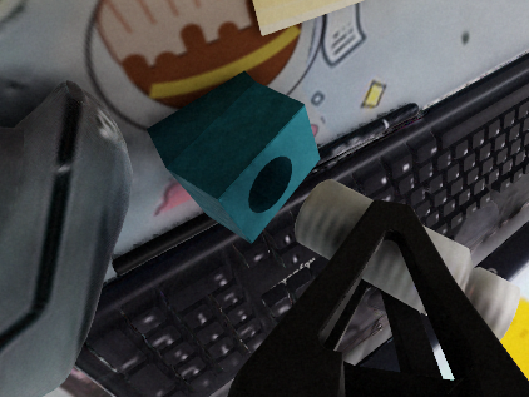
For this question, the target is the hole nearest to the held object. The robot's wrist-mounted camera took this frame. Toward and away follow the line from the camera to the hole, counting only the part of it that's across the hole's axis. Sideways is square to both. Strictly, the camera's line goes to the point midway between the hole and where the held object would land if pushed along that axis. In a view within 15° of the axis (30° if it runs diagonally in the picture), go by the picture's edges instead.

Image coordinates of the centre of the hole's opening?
(271, 184)
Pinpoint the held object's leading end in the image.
(311, 208)
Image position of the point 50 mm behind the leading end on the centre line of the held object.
(429, 271)
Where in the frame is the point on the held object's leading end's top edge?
(327, 178)
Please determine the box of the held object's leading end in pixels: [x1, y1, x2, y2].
[291, 178, 329, 238]
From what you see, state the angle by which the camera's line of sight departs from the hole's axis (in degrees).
60°
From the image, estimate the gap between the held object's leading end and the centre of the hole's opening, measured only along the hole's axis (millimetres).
27.5 mm
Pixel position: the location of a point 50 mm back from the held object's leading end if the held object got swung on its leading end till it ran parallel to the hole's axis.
(427, 274)
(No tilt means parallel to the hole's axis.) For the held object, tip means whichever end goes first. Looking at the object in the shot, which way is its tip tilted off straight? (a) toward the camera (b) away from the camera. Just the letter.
a
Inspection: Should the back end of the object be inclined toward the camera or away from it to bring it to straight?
The back end should be inclined 6° toward the camera.
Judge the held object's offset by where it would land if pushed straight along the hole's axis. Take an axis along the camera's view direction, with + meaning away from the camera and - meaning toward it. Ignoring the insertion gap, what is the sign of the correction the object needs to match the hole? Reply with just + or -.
+
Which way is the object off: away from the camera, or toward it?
toward
